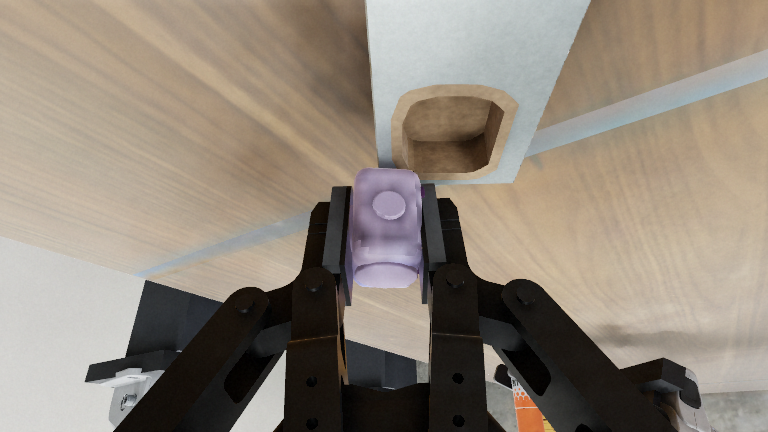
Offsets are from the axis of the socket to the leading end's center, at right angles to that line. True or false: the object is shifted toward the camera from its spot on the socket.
False
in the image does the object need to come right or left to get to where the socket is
right
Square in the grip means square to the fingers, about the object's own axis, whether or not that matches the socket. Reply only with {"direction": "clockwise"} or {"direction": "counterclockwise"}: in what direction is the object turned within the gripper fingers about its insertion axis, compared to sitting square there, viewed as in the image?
{"direction": "clockwise"}
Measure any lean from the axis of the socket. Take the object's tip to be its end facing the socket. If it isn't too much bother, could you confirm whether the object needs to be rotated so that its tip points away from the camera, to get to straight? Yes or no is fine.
No
